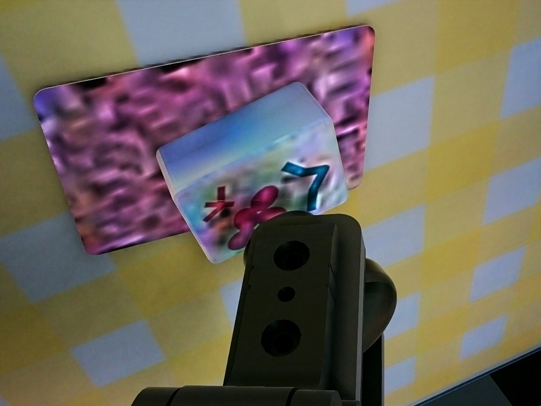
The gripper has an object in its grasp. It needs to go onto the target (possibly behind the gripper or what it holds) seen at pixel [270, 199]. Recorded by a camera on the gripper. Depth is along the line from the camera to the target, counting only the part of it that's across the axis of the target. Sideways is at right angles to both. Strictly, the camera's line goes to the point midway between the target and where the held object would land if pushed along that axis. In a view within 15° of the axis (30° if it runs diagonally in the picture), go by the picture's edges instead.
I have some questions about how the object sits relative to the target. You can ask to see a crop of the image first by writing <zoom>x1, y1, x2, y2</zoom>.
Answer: <zoom>90, 40, 400, 350</zoom>
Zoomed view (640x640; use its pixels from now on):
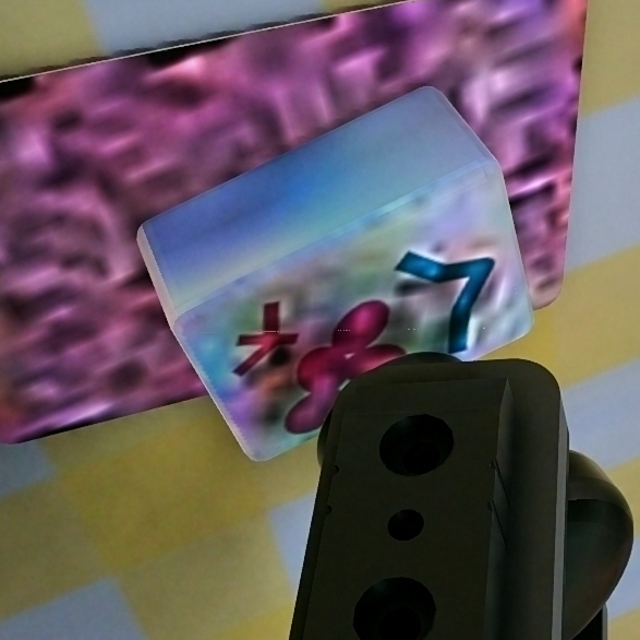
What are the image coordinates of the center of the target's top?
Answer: [372, 328]
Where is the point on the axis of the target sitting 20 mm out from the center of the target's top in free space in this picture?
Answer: [436, 440]
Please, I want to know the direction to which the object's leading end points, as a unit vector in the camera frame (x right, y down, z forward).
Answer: [-0.43, -0.60, 0.68]
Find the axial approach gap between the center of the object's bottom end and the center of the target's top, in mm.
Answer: 12.8 mm
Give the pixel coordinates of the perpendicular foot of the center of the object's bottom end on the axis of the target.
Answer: [411, 397]
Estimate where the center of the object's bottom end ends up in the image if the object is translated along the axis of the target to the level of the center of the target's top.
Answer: [357, 349]
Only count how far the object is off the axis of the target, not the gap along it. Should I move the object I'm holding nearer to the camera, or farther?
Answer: I should move it nearer.
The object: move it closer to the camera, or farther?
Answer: Closer
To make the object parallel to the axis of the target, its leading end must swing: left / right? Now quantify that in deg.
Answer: right, 4°
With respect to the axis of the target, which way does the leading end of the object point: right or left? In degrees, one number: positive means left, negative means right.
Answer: +4
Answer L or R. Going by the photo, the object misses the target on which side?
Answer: L
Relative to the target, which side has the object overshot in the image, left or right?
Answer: Left
